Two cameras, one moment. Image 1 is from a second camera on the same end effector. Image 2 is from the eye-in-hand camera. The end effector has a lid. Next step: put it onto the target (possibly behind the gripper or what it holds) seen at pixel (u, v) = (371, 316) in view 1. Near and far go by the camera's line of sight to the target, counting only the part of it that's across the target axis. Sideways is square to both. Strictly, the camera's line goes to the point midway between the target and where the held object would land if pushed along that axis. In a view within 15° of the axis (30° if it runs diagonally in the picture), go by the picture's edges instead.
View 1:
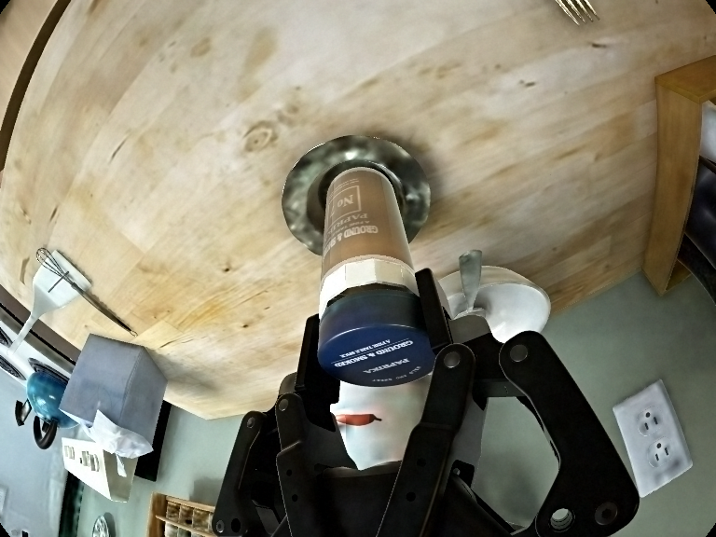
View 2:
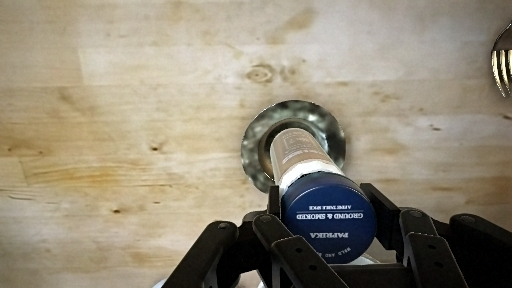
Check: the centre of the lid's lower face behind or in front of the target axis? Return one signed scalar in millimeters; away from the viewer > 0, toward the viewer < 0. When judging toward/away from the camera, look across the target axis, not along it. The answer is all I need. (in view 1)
2
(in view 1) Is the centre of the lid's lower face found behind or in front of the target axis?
Behind
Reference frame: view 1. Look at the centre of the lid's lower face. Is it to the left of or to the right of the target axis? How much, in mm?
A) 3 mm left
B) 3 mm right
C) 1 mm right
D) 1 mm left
B
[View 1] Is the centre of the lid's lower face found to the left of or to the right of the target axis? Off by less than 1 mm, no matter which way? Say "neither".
Right
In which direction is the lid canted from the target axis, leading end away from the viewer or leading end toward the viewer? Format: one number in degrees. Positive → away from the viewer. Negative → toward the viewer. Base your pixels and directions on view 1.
0.4
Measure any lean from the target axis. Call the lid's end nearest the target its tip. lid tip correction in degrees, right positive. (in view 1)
-3.5
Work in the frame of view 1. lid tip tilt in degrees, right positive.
3.5
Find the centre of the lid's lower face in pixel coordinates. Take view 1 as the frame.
(379, 329)
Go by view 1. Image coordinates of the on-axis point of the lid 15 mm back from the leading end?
(380, 360)
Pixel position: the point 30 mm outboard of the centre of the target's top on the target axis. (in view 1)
(377, 378)
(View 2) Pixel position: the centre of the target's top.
(317, 203)
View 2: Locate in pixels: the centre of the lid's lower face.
(322, 213)
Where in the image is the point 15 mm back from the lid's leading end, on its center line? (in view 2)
(328, 227)
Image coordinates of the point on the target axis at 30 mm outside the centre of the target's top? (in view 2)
(332, 233)
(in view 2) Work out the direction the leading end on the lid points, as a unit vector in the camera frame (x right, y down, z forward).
[0.04, -0.26, 0.97]
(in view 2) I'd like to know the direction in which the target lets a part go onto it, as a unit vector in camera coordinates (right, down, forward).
[-0.02, -0.29, 0.96]
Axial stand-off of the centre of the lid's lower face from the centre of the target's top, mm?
6 mm
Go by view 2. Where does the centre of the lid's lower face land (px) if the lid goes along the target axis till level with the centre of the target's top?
(320, 207)
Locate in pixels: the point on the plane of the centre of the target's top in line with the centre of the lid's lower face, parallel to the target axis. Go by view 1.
(378, 318)
